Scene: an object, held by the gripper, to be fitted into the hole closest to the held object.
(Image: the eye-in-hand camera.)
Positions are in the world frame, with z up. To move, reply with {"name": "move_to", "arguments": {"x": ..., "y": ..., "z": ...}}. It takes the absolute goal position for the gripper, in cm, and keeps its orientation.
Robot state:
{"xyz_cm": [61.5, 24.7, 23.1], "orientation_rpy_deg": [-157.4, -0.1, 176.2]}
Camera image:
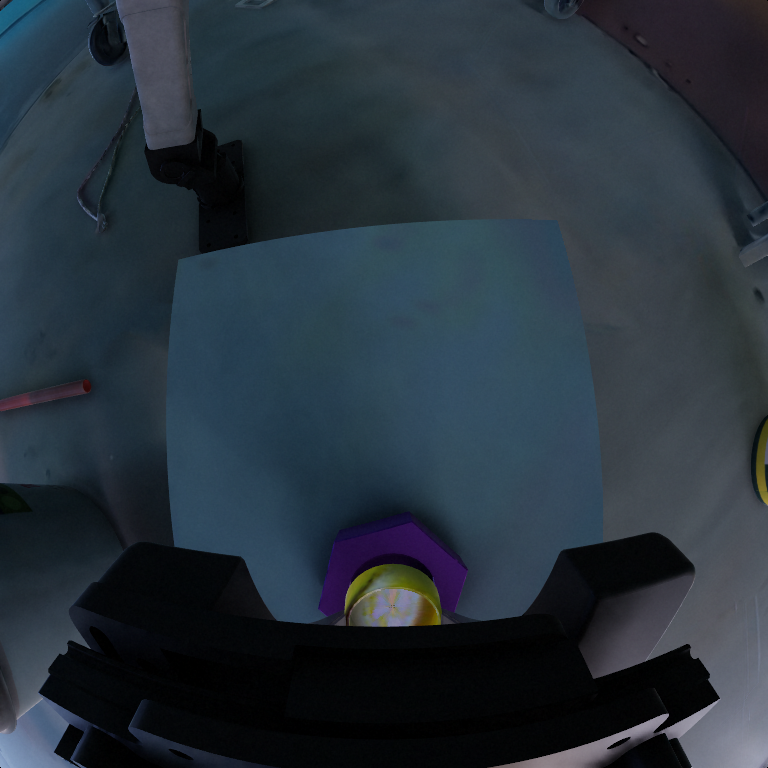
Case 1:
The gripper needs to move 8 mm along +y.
{"name": "move_to", "arguments": {"x": 61.5, "y": 25.5, "z": 23.1}}
